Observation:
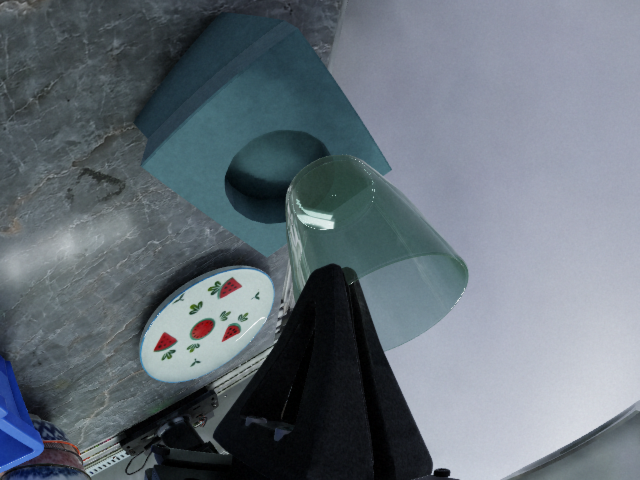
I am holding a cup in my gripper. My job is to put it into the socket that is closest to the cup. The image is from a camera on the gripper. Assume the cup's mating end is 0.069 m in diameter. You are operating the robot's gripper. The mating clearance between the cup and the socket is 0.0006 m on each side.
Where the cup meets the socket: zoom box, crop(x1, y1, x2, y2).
crop(150, 60, 490, 400)
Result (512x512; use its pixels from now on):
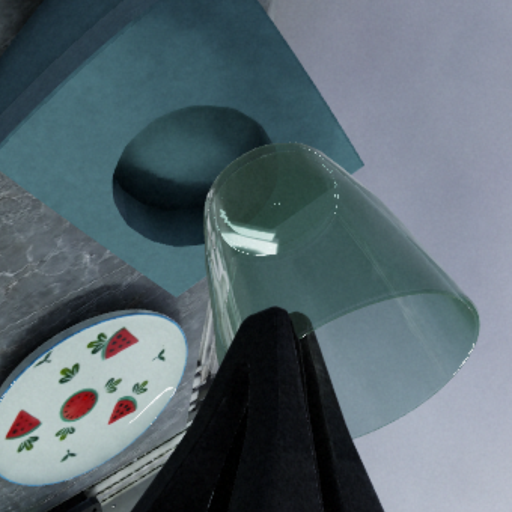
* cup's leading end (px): (273, 201)
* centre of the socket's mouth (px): (197, 182)
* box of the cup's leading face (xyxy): [203, 140, 338, 254]
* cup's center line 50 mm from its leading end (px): (315, 286)
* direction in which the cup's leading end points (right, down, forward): [-0.27, -0.69, 0.67]
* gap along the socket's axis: 10.8 mm
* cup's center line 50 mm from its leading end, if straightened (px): (317, 286)
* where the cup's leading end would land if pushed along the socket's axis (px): (265, 187)
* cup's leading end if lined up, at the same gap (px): (203, 197)

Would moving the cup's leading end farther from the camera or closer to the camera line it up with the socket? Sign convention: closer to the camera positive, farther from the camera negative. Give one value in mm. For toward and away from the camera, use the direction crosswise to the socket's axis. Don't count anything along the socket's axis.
17.7

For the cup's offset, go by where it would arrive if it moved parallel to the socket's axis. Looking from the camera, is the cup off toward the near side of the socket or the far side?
Far side

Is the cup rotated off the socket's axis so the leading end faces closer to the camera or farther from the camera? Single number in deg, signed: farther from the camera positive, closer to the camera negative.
1

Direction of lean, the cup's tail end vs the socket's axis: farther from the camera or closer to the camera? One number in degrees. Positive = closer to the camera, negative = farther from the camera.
1

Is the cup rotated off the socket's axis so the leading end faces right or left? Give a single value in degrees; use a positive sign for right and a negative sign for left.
1
